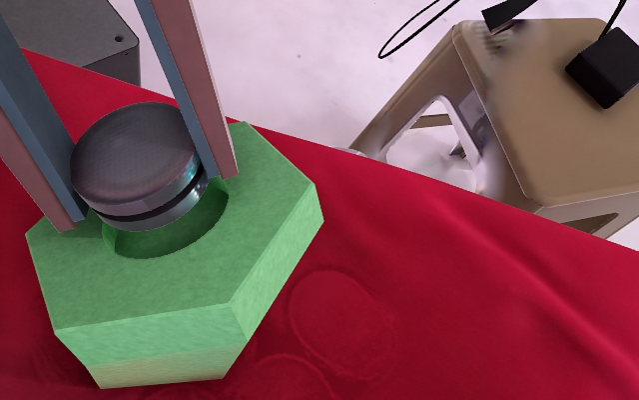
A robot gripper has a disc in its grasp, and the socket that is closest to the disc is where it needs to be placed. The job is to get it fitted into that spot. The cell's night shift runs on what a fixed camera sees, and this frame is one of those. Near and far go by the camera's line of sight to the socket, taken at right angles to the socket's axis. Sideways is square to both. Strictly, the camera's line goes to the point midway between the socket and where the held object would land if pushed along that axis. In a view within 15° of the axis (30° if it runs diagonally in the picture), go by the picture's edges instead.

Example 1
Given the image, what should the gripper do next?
Tilt the disc's back end 4 degrees right and 12 degrees to the far side, pivoting on its leading end. Shift the disc 5.1 mm to the near side. Then guide it straight in.
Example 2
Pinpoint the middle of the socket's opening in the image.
(165, 208)
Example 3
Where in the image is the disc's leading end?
(152, 179)
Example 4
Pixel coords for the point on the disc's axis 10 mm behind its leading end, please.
(136, 156)
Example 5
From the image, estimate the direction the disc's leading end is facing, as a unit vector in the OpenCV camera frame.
[0.13, 0.55, 0.83]
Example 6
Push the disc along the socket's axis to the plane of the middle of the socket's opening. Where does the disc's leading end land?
(161, 197)
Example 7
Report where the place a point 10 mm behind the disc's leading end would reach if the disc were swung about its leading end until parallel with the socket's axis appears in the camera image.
(136, 150)
